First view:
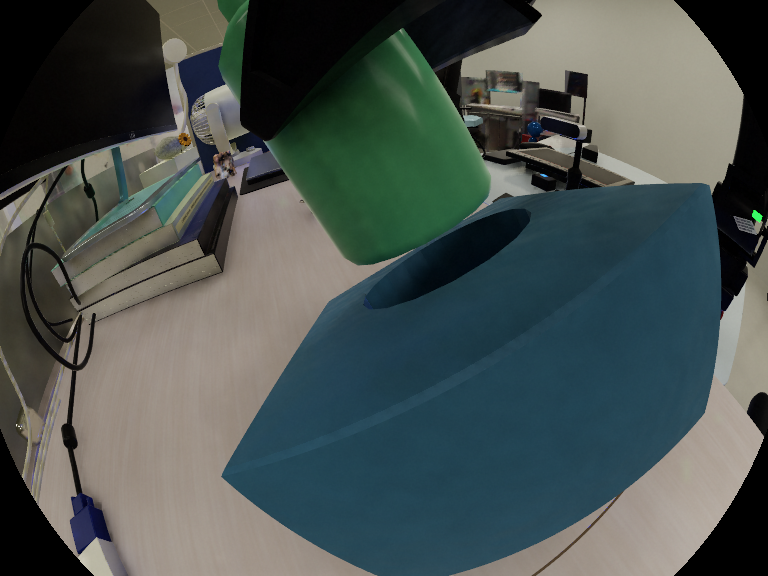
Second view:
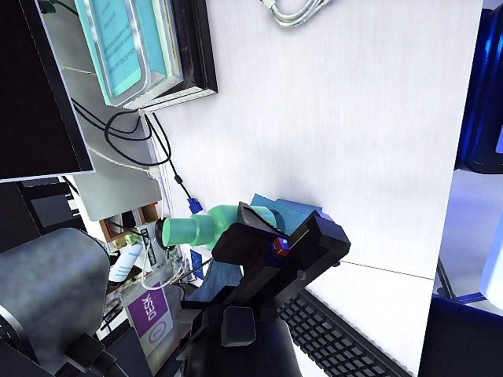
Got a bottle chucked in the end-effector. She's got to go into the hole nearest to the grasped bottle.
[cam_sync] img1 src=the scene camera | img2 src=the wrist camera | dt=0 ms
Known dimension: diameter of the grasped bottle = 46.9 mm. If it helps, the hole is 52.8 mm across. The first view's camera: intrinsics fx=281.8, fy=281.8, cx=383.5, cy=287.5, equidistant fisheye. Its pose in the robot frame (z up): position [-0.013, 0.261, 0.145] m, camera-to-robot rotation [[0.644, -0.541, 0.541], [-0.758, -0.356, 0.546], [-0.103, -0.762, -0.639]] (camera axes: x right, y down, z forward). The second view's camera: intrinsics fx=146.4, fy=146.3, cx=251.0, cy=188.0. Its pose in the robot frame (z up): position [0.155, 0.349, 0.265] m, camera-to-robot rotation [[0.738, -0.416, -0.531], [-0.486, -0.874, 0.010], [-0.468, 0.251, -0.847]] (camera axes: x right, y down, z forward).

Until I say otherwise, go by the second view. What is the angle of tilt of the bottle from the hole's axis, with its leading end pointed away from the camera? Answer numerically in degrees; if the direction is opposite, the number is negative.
-2.9
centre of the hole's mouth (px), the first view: [443, 253]
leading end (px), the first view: [417, 217]
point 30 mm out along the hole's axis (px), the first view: [387, 160]
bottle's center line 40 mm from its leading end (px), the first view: [342, 97]
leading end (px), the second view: [262, 224]
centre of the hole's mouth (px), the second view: [267, 228]
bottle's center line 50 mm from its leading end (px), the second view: [230, 227]
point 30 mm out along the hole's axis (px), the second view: [252, 225]
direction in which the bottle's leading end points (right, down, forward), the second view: [0.72, 0.12, 0.68]
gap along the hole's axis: 12.1 mm
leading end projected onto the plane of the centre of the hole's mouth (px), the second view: [267, 225]
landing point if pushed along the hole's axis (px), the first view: [438, 253]
